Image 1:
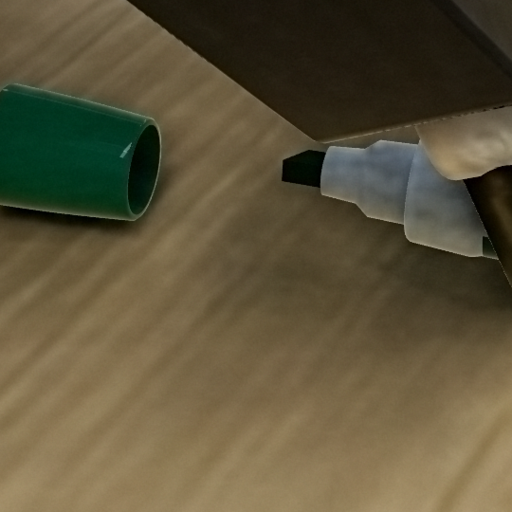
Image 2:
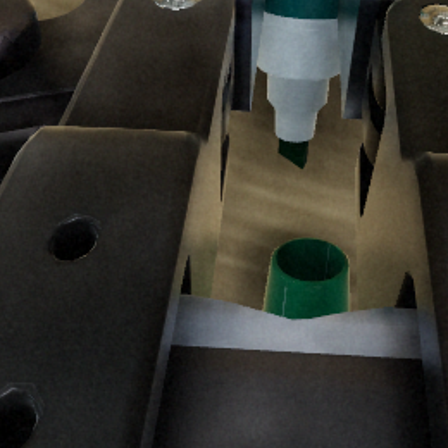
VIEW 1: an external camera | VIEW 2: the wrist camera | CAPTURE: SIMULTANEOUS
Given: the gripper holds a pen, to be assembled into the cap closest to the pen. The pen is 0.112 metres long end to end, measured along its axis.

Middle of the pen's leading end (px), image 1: (285, 166)
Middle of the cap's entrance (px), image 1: (144, 169)
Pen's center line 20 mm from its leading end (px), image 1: (421, 189)
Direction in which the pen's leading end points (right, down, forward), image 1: [-0.93, -0.16, 0.33]
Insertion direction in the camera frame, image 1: [-0.93, -0.18, 0.32]
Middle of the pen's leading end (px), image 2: (297, 164)
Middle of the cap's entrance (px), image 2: (310, 259)
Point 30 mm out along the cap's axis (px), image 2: (321, 114)
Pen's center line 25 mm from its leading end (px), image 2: (307, 36)
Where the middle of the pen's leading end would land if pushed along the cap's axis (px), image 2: (290, 265)
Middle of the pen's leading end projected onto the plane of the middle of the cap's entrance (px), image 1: (152, 142)
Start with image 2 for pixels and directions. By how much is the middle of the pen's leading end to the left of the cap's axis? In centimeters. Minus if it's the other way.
0.4
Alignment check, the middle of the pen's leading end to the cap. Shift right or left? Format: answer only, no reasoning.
Right
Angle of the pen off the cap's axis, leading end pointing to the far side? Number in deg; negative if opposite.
1
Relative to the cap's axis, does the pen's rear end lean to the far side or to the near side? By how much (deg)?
Near side, 1 degree
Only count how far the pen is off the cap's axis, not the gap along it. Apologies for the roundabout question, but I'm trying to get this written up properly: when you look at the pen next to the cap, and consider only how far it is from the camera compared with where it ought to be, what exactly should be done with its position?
Move it farther from the camera
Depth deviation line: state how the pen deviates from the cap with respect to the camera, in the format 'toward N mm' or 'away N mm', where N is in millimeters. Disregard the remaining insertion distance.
toward 2 mm
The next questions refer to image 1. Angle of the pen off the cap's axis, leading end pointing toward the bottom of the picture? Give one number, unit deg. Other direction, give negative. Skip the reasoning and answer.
1
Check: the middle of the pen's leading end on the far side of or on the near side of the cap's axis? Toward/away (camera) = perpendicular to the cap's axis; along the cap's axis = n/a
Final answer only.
Far side
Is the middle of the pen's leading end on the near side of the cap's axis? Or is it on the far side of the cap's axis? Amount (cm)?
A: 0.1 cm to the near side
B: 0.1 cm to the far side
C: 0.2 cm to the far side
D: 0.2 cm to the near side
C
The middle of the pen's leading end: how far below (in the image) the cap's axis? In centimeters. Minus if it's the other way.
-0.4
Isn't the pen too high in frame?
Yes
